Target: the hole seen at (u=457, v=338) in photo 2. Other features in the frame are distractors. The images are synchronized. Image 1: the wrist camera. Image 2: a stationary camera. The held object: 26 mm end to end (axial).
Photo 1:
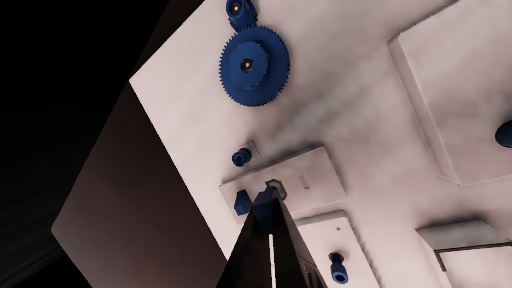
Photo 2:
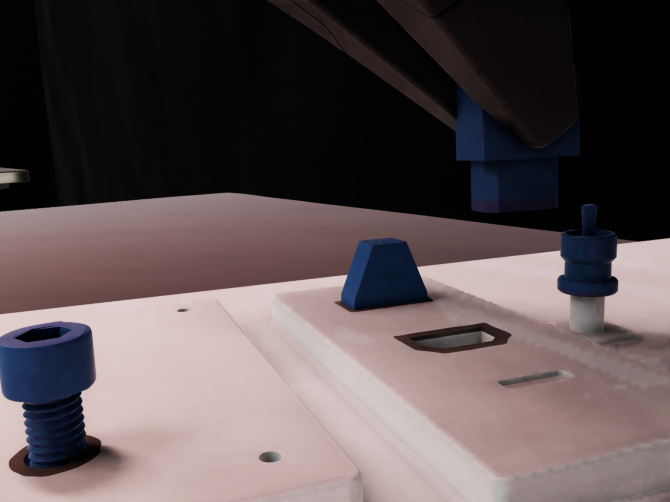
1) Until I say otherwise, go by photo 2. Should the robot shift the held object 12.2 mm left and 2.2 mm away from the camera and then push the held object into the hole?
Yes. It's already straight, so go ahead.
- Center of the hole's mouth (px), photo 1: (277,190)
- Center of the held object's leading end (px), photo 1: (275,195)
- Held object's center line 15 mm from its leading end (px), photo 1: (270,207)
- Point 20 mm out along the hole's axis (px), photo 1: (272,202)
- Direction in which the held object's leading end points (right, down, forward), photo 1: [0.32, -0.23, 0.92]
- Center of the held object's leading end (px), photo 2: (517,209)
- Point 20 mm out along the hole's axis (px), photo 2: (456,247)
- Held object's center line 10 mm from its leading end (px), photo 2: (516,159)
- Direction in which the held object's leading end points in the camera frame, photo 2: [0.05, 0.99, 0.15]
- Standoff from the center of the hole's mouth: 28.4 mm
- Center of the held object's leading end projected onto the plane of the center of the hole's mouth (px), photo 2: (515,343)
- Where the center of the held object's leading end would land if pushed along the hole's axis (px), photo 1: (280,179)
